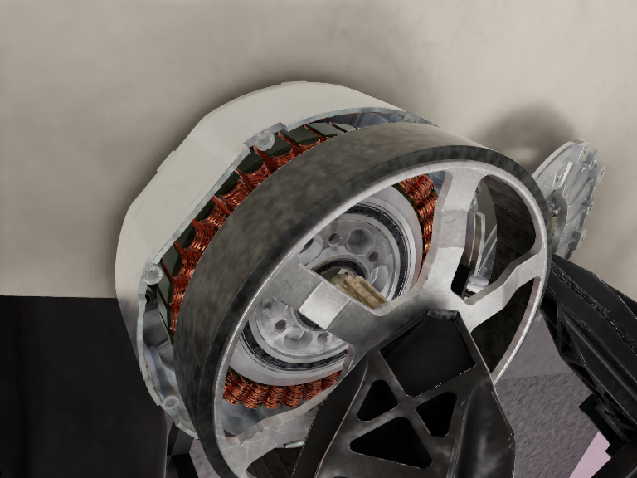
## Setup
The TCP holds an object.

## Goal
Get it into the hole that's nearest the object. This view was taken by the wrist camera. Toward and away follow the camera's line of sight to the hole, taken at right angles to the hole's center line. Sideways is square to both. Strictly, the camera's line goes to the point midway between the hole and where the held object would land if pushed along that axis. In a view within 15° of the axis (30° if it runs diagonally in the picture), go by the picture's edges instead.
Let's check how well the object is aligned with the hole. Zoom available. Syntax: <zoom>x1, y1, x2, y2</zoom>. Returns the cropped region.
<zoom>240, 150, 410, 320</zoom>
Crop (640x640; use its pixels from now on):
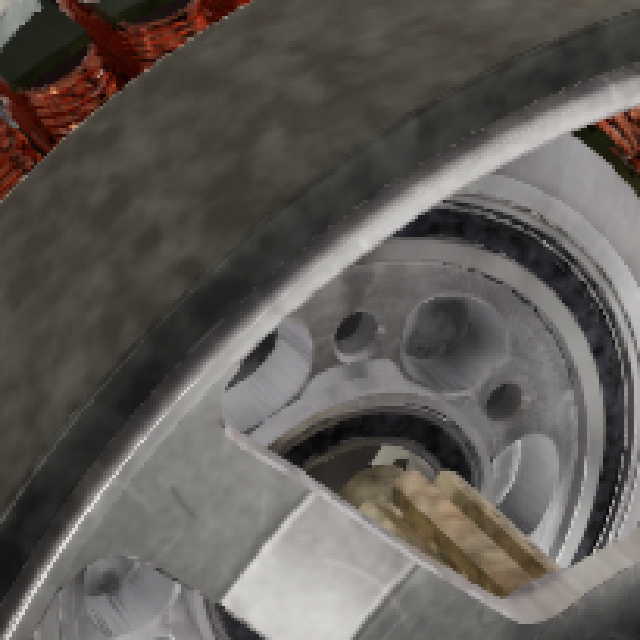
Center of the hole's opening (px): (349, 545)
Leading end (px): (370, 505)
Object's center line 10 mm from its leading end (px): (455, 589)
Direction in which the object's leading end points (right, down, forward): [-0.49, -0.44, 0.75]
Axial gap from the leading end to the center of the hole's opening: 2 mm
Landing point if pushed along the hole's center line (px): (354, 489)
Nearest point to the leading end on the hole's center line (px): (364, 561)
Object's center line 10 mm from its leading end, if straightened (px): (453, 588)
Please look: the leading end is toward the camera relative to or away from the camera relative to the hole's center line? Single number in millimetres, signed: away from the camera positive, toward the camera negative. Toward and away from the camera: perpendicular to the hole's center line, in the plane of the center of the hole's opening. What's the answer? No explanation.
-3
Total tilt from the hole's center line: 1°
